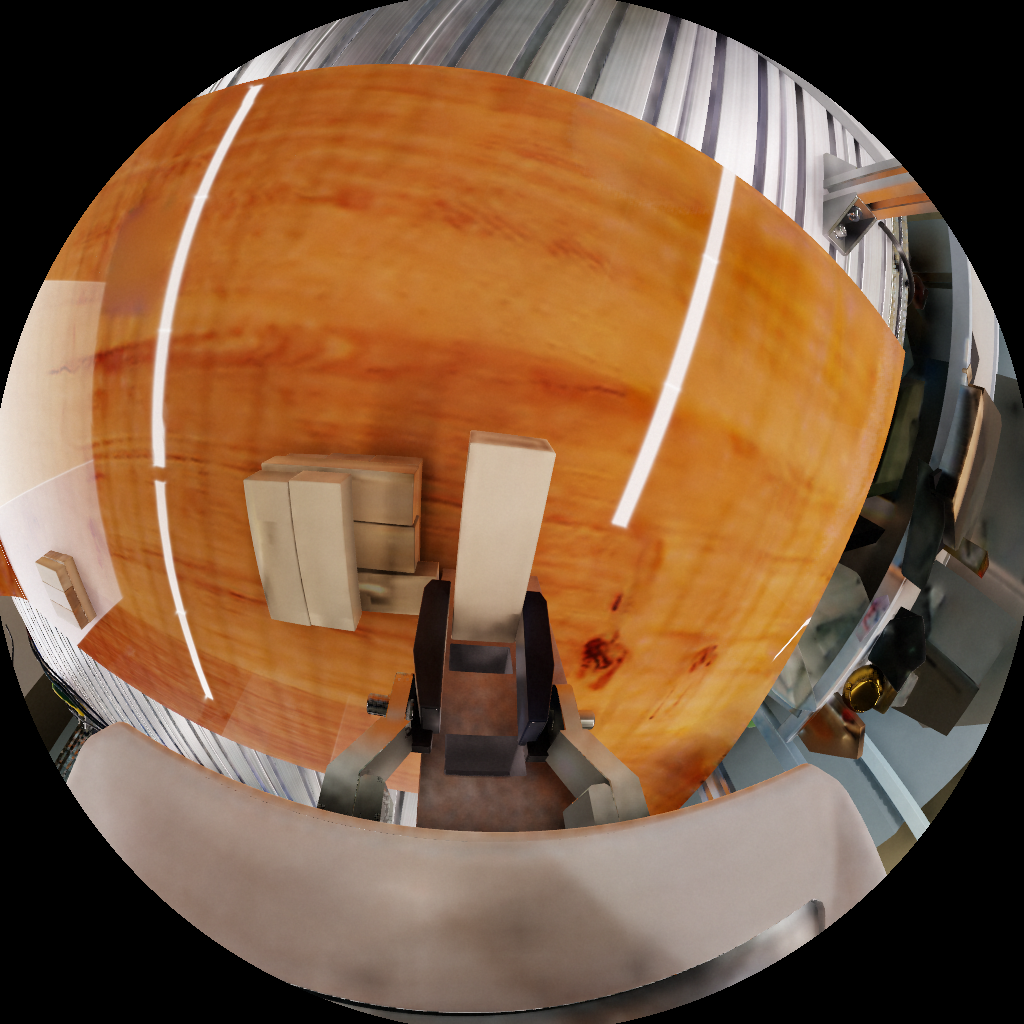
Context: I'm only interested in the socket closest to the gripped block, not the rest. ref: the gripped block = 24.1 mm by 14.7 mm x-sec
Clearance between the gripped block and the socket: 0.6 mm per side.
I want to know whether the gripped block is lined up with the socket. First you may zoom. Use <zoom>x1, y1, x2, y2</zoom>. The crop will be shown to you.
<zoom>330, 360, 660, 690</zoom>
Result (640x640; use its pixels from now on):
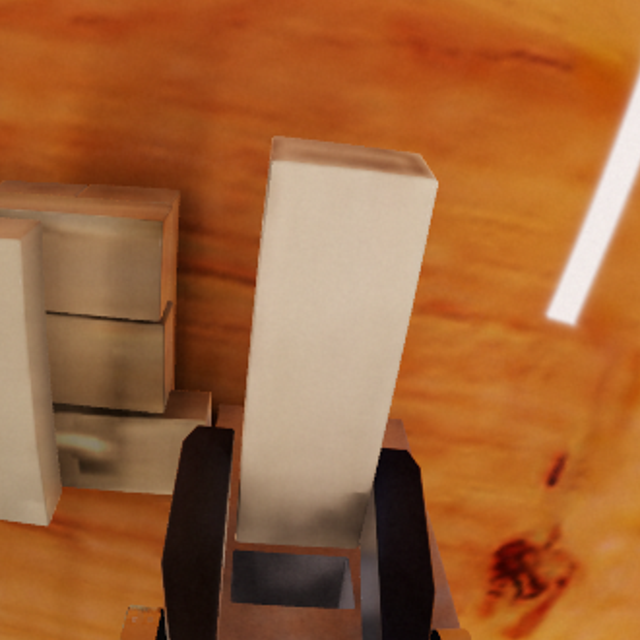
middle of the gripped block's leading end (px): (296, 520)
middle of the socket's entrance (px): (292, 579)
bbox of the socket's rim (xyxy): [229, 549, 355, 609]
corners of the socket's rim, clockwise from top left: (233, 549), (348, 556), (355, 609), (229, 602)
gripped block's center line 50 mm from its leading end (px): (328, 303)
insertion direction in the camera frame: [-0.15, 0.92, 0.37]
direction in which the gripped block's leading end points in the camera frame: [-0.15, 0.88, 0.44]
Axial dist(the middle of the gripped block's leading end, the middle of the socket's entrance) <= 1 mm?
no
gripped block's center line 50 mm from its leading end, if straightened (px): (328, 292)
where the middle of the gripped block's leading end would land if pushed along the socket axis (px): (289, 567)
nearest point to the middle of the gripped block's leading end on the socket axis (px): (298, 532)
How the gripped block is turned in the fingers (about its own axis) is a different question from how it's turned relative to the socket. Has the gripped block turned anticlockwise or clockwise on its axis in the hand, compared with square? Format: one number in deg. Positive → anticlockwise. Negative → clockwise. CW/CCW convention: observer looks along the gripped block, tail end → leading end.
1
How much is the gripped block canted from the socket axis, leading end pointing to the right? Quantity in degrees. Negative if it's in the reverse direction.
0
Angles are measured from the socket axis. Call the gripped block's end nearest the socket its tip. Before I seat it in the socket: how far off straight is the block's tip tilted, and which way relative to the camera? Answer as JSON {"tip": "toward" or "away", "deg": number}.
{"tip": "away", "deg": 5}
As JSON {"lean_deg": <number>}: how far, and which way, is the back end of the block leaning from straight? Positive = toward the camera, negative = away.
{"lean_deg": 5}
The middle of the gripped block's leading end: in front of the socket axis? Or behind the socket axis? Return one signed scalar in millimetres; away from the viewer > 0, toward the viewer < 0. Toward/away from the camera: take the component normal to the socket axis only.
3
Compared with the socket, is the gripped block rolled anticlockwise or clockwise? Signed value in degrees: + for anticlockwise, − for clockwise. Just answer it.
1
